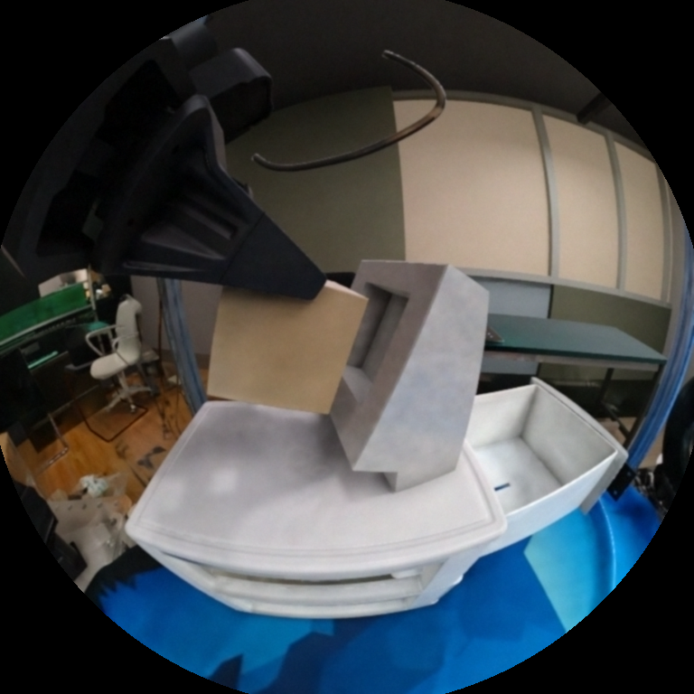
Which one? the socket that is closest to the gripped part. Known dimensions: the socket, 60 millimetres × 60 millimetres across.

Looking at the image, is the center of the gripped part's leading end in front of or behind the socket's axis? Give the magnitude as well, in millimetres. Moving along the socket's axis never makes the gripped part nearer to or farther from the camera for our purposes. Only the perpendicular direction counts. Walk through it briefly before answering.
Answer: Leading end at [332, 339], socket at [364, 335]
Gap along the axis ≈ 16.9 mm
Pushed straight in, it lands at [358, 348]
Its miss has a component of 1.2 px away from the viewer
Scale that way ≈ 0.72 px/mm
Offset = 1.2 / 0.72 = 1.7 mm
So: behind, 1.7 mm
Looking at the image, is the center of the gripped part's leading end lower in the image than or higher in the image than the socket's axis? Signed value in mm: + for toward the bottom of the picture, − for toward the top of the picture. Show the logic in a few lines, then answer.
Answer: Leading end at [332, 339], socket at [364, 335]
Gap along the axis ≈ 16.9 mm
Pushed straight in, it lands at [358, 348]
Its miss has a component of 14.3 px toward the bottom of the picture
Scale that way ≈ 1.75 px/mm
Offset = 14.3 / 1.75 = 8.2 mm
So: 8.2
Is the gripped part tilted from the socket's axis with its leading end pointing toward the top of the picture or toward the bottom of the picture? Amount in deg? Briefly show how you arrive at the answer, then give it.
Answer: Leading end at [332, 339]
50 mm back along its center line: [241, 319]
If it were straight, that would be at [243, 312]
The difference has a component of 6.8 px toward the bottom of the picture
At about 1.96 px/mm, that's 6.8 / 1.96 = 3.5 mm
Its rear end leans asin(3.5 / 50) = 4° that way, so its leading end points toward the top of the picture
So: up, 4 degrees
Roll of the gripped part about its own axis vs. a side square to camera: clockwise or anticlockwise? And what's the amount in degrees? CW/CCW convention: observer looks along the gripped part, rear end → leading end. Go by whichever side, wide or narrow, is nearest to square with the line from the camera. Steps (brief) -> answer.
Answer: Across its leading end, its midline runs from [317, 385] to [348, 289]
Square to the camera, that would run from [320, 391] to [344, 288]
So it's rolled about 16° clockwise
So: clockwise, 16 degrees
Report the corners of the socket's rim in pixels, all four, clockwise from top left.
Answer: [366, 281], [411, 293], [361, 407], [333, 362]
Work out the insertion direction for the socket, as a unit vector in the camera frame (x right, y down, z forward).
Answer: [0.89, 0.27, 0.36]
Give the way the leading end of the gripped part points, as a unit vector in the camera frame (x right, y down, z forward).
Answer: [0.91, 0.20, 0.37]
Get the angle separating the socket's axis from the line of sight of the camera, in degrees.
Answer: 66 degrees
